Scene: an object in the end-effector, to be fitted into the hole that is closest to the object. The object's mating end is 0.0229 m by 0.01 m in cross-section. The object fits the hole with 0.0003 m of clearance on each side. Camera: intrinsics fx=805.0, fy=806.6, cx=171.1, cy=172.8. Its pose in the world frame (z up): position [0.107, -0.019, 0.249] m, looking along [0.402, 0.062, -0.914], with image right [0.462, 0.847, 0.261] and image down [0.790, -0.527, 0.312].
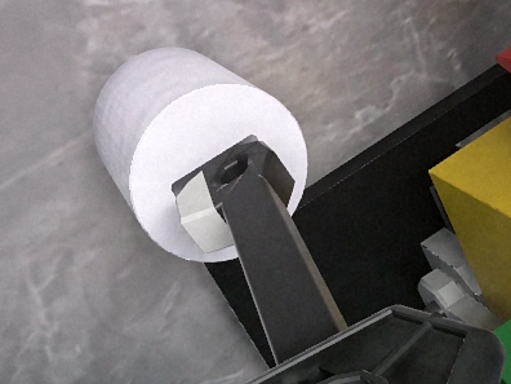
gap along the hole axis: 16.8 mm
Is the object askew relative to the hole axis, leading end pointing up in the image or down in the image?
up
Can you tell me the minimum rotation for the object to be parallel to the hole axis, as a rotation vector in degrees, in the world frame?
[-11, 0, 0]
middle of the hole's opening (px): x=221, y=176
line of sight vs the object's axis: 26°
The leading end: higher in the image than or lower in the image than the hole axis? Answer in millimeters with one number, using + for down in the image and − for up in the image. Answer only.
-6.4
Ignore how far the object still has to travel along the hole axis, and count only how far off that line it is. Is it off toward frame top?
Yes
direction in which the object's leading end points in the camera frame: [-0.10, -0.41, 0.91]
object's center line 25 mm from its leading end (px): x=251, y=231
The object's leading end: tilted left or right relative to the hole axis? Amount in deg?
9° right
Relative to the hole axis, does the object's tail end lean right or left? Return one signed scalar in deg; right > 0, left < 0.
-9
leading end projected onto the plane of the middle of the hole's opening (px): x=204, y=152
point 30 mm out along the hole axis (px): x=269, y=224
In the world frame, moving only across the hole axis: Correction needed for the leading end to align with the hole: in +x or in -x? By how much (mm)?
7.7 mm +x
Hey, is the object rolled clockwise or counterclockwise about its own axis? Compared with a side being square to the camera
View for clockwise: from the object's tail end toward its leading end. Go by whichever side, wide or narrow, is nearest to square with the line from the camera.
counterclockwise
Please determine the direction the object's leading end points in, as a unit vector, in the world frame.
[-0.01, 0.19, -0.98]
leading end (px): x=228, y=175
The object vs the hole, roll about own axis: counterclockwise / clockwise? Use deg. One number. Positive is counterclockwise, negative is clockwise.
7
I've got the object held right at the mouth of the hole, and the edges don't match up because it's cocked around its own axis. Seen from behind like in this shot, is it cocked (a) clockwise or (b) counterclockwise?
b
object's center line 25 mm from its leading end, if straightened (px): x=272, y=218
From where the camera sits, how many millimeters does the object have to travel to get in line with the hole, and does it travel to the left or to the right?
4.3 mm, to the right
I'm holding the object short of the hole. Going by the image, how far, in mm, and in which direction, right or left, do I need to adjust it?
4.3 mm, right
